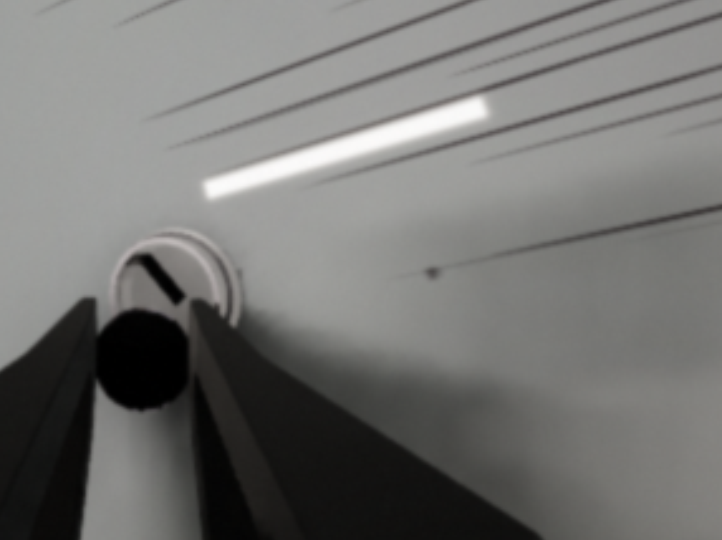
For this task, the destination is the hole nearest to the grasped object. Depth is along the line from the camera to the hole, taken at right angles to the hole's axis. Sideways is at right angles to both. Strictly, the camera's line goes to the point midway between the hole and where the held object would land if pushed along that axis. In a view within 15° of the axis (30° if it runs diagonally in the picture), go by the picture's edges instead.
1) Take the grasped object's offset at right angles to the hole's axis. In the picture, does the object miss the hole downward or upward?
It misses downward in the picture.

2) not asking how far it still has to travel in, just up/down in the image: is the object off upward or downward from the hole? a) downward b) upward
a

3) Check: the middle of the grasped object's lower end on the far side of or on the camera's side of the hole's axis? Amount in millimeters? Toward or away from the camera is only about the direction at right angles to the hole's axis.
far side, 6 mm

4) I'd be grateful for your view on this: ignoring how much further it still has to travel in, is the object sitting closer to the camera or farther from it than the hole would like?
farther

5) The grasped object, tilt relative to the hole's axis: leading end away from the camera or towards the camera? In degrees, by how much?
away, 25°

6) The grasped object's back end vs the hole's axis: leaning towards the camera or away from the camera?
towards

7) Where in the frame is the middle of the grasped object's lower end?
(142, 356)

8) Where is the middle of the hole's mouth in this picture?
(162, 297)

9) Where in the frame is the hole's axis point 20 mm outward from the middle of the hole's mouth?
(118, 309)

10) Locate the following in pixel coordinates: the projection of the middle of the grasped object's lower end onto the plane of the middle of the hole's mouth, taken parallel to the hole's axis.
(151, 352)

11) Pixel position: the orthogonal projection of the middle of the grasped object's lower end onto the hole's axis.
(153, 300)
